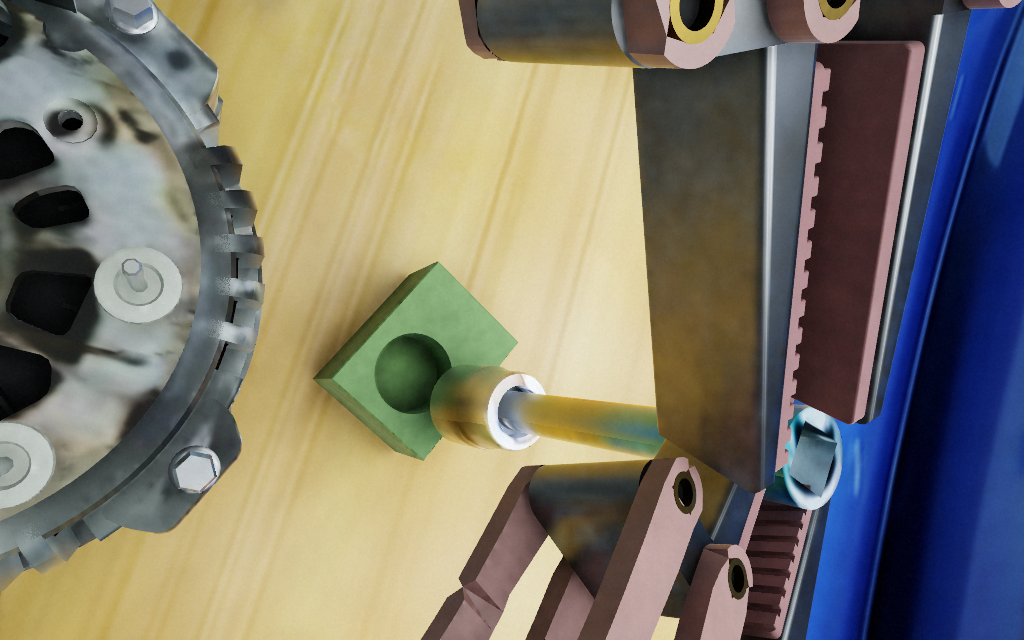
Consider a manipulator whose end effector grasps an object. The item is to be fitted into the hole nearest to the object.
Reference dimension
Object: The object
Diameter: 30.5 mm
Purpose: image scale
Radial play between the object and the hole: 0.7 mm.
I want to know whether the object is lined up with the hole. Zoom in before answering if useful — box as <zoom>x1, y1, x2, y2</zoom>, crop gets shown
<zoom>290, 190, 730, 630</zoom>
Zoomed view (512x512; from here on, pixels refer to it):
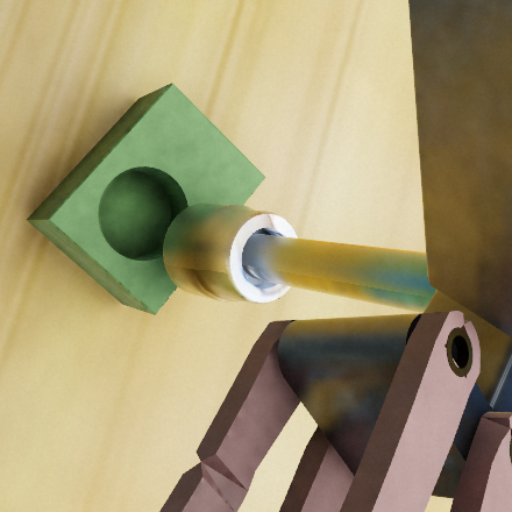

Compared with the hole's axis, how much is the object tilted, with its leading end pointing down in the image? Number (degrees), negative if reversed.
-2

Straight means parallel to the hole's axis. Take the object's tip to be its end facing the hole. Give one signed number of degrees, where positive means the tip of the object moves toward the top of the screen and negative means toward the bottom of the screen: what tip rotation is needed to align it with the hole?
-2

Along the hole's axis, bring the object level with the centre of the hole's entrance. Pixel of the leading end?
[188, 247]

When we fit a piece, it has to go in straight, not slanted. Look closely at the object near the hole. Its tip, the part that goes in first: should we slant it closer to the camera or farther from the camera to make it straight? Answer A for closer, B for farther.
B

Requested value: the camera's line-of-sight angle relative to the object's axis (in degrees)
32°

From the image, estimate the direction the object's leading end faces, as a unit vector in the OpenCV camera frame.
[-0.59, 0.03, 0.81]

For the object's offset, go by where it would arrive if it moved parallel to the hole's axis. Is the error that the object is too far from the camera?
Yes

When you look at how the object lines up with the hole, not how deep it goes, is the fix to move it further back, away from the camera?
No

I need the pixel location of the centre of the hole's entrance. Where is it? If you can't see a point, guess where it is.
[144, 213]

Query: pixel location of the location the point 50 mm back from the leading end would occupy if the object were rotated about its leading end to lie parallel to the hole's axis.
[270, 254]

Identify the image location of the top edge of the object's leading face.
[204, 202]

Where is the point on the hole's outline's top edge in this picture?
[146, 166]

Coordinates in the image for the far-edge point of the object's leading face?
[239, 248]

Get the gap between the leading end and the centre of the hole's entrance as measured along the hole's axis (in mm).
12.1 mm

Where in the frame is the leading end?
[201, 248]
